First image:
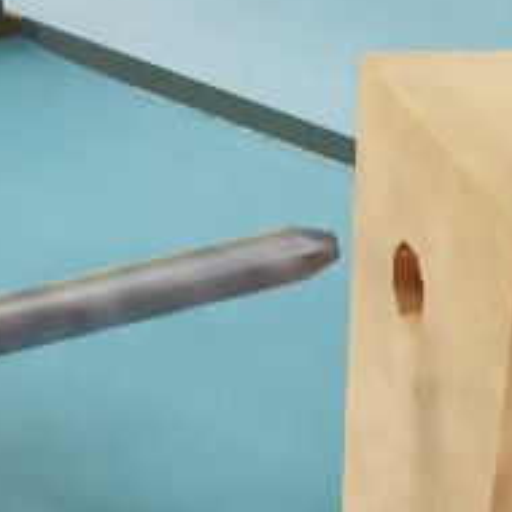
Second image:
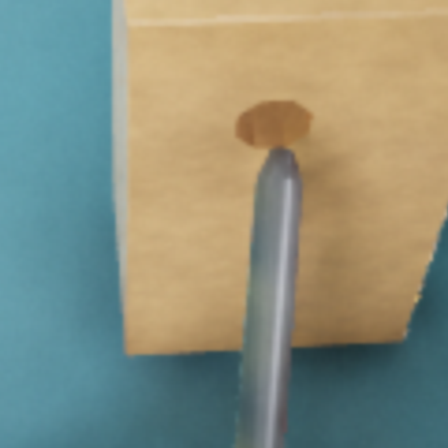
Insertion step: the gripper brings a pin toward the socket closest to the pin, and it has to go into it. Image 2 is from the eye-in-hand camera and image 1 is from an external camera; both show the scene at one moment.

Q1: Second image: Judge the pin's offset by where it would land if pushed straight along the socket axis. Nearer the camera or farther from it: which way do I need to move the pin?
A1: Farther from it.
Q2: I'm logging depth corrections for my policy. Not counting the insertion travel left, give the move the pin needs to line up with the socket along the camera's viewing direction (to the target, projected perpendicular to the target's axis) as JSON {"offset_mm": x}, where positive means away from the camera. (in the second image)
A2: {"offset_mm": 4.8}
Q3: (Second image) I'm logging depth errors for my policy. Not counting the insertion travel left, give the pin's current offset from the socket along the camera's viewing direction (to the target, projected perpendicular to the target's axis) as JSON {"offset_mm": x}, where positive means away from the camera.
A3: {"offset_mm": -4.8}
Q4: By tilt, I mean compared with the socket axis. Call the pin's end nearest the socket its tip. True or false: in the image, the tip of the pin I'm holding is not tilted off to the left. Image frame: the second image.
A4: True
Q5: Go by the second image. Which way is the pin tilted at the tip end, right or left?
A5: Right
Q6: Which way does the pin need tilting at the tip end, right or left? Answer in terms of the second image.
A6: Left
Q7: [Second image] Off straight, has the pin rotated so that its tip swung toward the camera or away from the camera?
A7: Toward the camera
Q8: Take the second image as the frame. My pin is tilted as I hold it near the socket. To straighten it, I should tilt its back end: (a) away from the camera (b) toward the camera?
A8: b
